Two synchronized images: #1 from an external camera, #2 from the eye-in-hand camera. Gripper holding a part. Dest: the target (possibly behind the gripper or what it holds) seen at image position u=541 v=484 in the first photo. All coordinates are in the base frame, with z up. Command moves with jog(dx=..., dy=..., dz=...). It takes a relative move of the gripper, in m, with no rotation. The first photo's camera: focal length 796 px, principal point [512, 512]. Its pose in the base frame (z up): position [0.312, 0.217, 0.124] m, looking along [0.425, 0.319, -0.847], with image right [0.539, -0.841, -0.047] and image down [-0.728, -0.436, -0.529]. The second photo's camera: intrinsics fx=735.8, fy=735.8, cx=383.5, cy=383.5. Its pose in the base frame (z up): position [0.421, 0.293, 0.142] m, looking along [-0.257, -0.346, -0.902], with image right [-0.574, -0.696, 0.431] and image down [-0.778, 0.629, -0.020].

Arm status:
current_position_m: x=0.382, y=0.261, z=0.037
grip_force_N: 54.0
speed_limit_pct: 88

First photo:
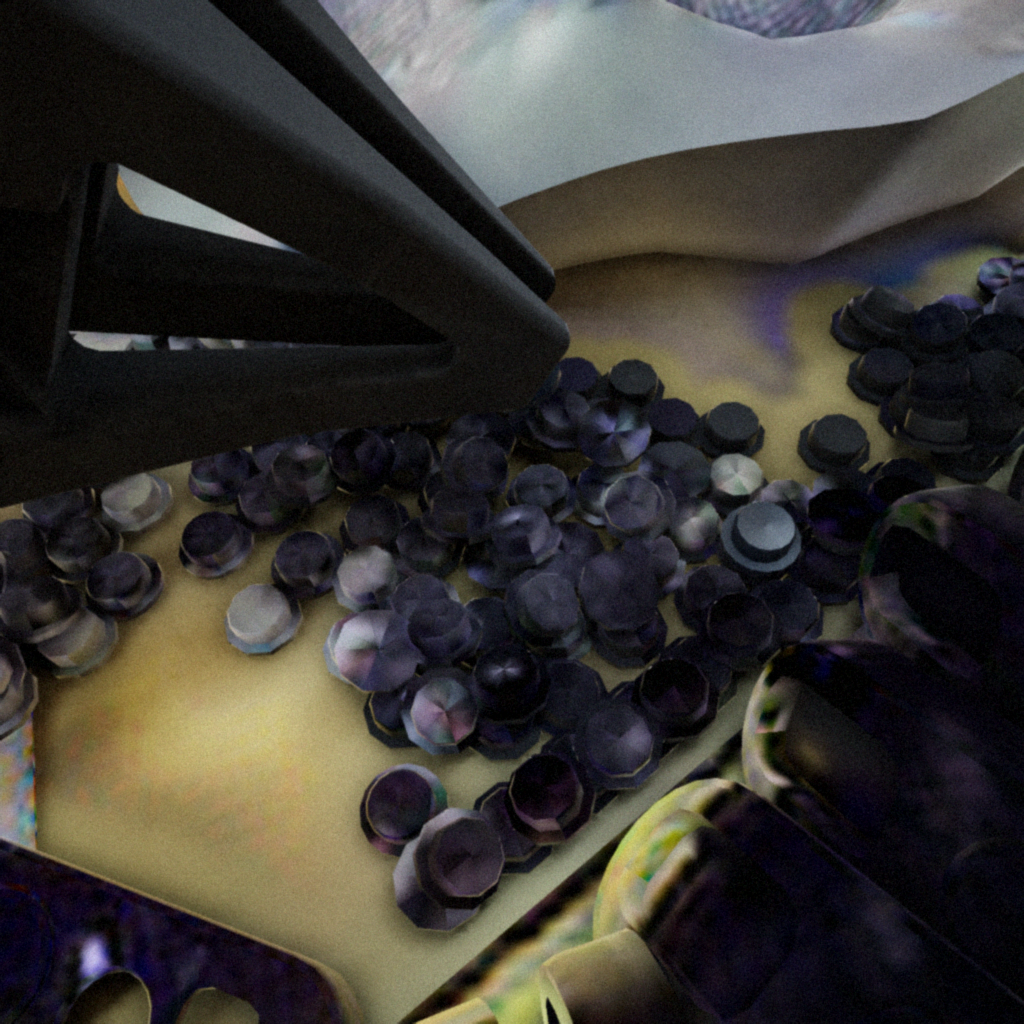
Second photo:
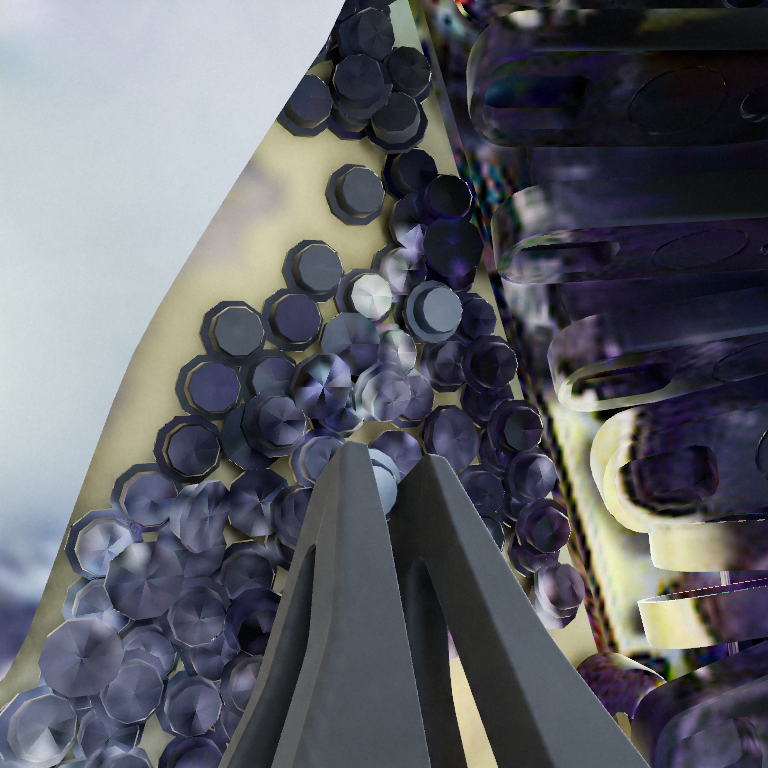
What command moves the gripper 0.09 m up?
jog(dx=0.000, dy=0.000, dz=0.090)
